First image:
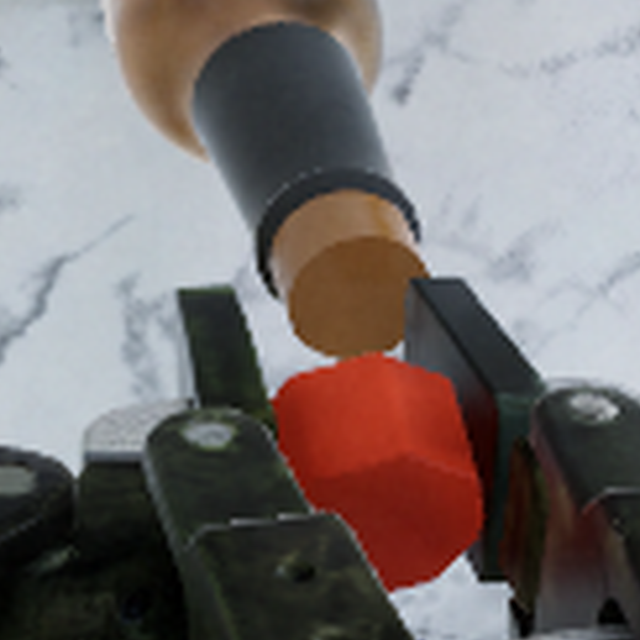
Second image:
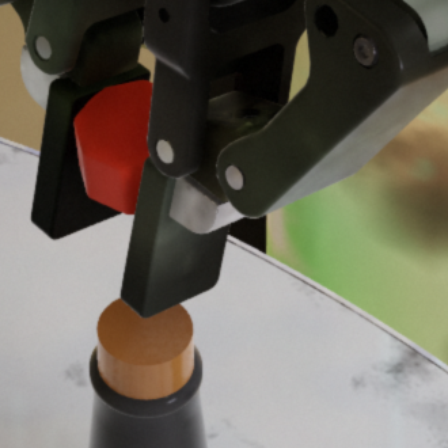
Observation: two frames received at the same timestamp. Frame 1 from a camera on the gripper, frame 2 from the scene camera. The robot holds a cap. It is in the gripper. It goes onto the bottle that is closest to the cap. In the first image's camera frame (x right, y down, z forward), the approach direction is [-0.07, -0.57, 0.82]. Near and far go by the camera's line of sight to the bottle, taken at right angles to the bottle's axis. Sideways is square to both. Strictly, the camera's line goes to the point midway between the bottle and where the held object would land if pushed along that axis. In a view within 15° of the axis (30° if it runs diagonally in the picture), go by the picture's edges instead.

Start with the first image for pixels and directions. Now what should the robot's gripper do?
Tilt the cap's tail end 3° to the right and 6° nearer to the camera, pivoting on its leading end. Shift the cap 6.3 mm to the right and 9.6 mm further from the camera. Then guide it straight on.

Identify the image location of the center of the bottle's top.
[360, 300]

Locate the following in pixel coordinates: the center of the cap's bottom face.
[353, 435]

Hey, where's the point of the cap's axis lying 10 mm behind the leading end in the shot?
[371, 503]

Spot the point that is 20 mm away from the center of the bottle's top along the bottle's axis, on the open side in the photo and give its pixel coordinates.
[395, 391]

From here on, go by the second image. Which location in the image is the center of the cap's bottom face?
[140, 168]

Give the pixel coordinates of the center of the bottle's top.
[145, 328]

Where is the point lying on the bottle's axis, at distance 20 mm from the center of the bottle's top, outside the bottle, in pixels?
[144, 263]

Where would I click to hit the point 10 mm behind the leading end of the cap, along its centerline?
[135, 135]

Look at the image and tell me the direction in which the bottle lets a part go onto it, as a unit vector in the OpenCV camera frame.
[-0.06, 0.67, 0.74]

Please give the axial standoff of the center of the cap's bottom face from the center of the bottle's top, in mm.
35.8 mm

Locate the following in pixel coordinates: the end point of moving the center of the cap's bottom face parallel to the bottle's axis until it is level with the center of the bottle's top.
[141, 287]

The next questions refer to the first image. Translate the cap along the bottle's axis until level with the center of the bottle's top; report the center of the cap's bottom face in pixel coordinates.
[295, 261]
